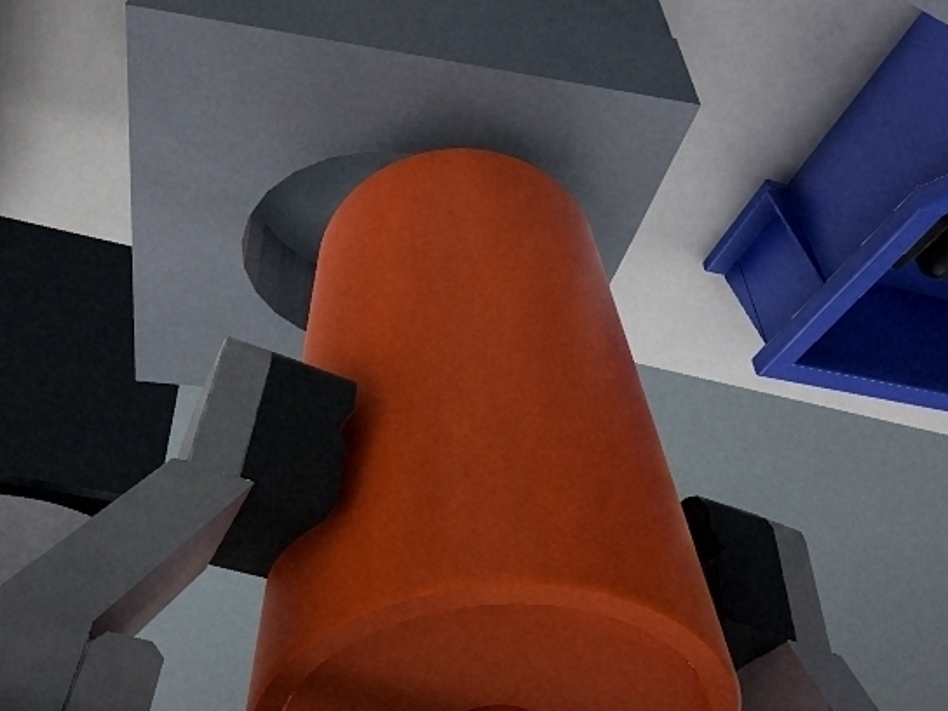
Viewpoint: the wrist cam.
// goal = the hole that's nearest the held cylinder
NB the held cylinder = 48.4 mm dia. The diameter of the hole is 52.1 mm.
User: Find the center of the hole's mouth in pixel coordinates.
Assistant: (383, 259)
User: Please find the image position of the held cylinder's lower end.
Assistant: (458, 274)
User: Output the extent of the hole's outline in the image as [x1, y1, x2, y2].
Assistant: [242, 152, 519, 346]
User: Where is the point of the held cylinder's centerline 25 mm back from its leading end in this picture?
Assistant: (465, 361)
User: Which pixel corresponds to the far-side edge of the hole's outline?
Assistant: (389, 347)
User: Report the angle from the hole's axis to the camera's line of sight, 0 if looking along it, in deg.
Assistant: 46
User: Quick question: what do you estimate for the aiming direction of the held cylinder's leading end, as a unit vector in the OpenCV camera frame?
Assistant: [-0.06, -0.55, 0.84]
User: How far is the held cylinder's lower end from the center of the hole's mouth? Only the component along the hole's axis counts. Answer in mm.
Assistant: 14 mm
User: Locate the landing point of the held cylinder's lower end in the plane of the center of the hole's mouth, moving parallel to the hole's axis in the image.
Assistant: (454, 220)
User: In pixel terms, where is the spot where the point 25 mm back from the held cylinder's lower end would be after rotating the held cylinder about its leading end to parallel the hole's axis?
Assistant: (466, 390)
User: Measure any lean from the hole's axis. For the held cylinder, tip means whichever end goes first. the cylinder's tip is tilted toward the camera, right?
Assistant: no
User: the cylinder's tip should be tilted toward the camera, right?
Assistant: yes
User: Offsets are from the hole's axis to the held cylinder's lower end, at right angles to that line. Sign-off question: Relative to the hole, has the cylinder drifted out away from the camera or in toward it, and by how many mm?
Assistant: In toward the camera, 10 mm
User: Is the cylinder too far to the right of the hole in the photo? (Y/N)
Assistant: Y
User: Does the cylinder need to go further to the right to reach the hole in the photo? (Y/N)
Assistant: N
